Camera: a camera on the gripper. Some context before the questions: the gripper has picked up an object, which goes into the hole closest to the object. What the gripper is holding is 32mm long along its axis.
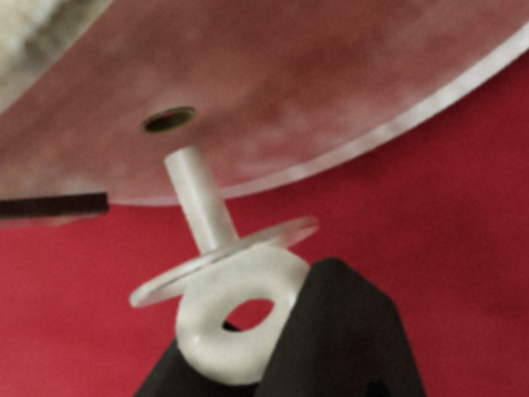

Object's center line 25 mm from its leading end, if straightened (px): (239, 331)
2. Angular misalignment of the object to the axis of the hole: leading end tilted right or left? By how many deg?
Left, 4°
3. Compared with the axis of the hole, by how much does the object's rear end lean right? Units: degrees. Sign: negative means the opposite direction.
4
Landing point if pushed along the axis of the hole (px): (176, 135)
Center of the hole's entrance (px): (168, 122)
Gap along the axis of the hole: 3 mm
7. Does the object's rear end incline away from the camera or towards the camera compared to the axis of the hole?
Away
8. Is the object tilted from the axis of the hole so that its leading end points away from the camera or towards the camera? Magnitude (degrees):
Towards, 4°
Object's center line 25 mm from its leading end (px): (252, 327)
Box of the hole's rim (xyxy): [145, 112, 190, 132]
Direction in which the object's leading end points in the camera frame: [-0.39, -0.87, 0.31]
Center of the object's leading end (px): (182, 153)
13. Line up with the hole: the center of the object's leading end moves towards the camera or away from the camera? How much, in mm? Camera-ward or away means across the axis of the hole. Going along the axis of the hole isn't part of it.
Towards, 7 mm
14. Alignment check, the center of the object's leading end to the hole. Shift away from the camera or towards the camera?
Towards
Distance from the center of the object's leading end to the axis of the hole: 7 mm
